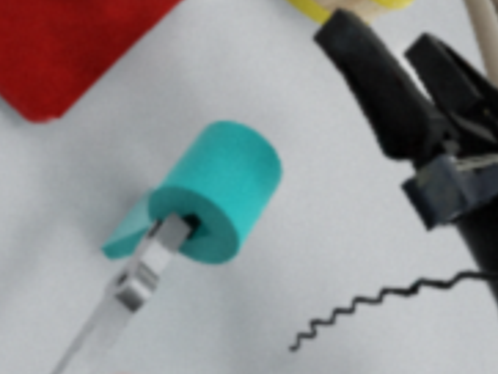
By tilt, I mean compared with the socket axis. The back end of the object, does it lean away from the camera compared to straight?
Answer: Yes
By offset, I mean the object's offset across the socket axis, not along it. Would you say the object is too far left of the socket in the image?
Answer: Yes
